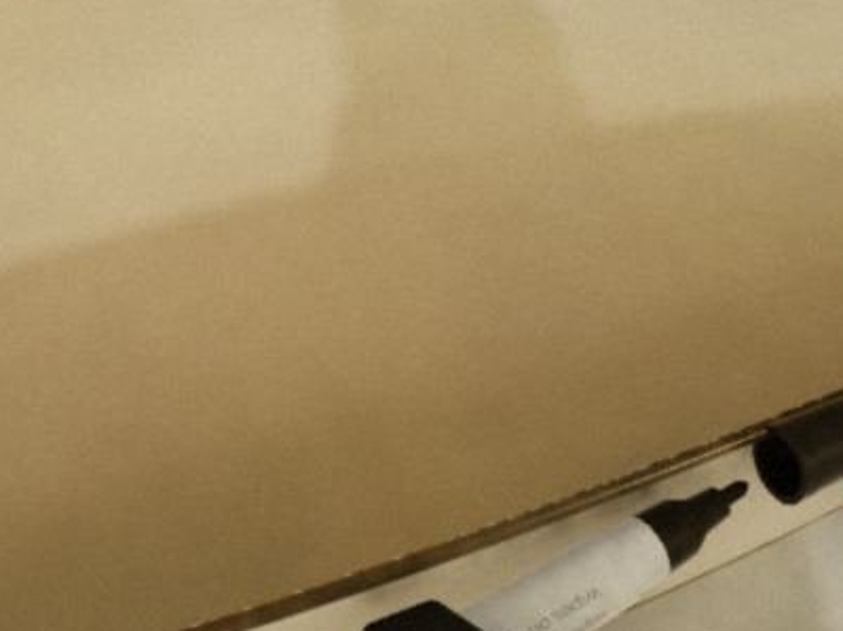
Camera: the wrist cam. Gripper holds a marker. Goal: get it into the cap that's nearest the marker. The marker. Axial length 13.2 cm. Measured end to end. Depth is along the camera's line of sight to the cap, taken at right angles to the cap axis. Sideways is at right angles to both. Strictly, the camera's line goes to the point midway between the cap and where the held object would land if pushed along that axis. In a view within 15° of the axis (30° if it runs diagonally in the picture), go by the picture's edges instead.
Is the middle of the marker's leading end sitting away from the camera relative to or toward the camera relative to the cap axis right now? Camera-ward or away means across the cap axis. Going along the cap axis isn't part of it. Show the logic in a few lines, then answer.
Leading end at (746, 484), cap at (778, 465)
Gap along the axis ≈ 4.9 mm
Pushed straight in, it lands at (764, 476)
Its miss has a component of 17.2 px away from the camera
Scale that way ≈ 2.54 px/mm
Offset = 17.2 / 2.54 = 6.8 mm
Final answer: away
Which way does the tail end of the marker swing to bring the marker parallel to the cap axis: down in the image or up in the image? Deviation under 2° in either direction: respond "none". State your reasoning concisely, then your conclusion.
Leading end at (746, 484)
50 mm back along its center line: (550, 607)
If it were straight, that would be at (531, 573)
The difference has a component of 38.0 px down in the image
At about 5.35 px/mm, that's 38.0 / 5.35 = 7.1 mm
Its tail end leans asin(7.1 / 50) = 8° that way, so its leading end points up in the image
Final answer: up
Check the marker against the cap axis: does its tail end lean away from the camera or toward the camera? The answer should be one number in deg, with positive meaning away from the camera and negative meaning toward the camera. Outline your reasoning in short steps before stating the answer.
If it were straight, the marker would be seen about 60° from end-on
It's seen about 58° from end-on
Its tail end leans 60 - 58 = 2° toward the camera, so its leading end points away from the camera
Final answer: -2
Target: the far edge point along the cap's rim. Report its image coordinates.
(762, 473)
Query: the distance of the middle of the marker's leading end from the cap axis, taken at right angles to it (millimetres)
6.8 mm
